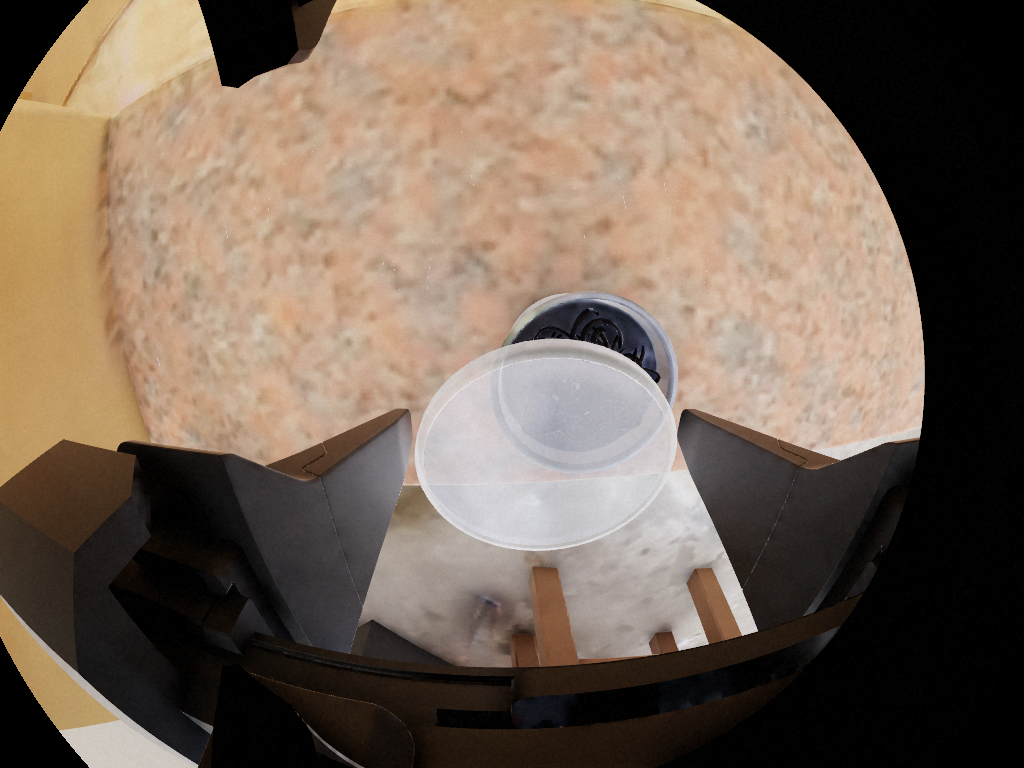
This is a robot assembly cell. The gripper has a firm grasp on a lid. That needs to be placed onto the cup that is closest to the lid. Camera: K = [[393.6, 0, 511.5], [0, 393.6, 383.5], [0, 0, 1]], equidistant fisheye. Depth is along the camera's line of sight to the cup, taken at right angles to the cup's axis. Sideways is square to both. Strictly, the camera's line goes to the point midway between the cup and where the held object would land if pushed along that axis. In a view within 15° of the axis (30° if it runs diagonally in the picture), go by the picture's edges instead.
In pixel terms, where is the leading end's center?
x=547, y=459
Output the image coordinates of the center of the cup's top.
x=589, y=390
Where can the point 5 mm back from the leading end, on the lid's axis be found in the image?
x=549, y=469
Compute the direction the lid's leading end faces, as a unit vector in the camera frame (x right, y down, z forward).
[-0.02, -0.50, 0.87]
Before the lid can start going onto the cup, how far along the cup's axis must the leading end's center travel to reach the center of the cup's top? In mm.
38.1 mm
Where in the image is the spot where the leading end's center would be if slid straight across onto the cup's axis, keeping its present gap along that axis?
x=614, y=432
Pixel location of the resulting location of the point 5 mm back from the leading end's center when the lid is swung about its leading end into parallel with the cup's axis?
x=549, y=467
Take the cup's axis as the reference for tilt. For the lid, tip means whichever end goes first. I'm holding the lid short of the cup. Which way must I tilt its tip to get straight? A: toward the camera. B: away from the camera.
B
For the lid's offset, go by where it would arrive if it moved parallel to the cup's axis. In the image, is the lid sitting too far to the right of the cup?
No
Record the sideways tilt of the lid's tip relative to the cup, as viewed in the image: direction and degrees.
Right, 4°
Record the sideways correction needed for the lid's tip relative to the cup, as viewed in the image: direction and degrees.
Left, 4°
